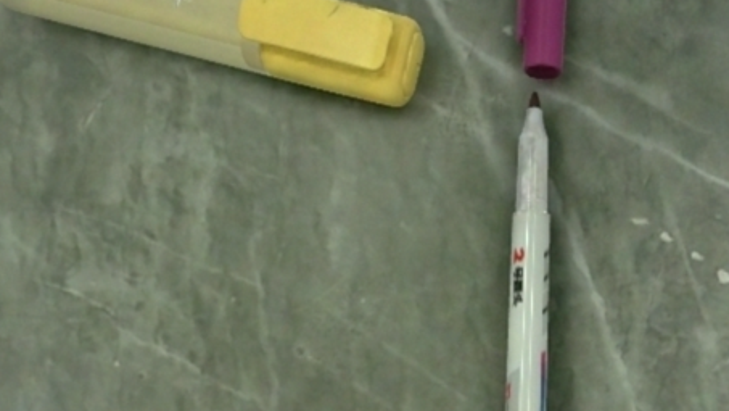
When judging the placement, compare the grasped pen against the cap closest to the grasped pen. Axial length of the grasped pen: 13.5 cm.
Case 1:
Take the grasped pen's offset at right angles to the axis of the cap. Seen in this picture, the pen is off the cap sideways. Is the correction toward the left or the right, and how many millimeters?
Toward the right, 1.9 mm

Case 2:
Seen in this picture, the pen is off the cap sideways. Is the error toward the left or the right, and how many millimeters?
Toward the left, 1.9 mm

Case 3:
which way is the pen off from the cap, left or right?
left

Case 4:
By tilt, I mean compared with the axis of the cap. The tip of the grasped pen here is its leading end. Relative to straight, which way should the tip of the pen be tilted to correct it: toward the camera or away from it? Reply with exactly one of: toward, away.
toward

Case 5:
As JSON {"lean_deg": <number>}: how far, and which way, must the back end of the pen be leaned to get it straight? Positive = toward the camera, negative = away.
{"lean_deg": -7}

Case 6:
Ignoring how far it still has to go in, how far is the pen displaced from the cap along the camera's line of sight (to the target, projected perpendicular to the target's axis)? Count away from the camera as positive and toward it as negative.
-2.0 mm

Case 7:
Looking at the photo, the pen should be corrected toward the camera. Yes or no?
No

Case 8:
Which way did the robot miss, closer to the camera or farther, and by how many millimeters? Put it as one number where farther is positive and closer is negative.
-2.0 mm
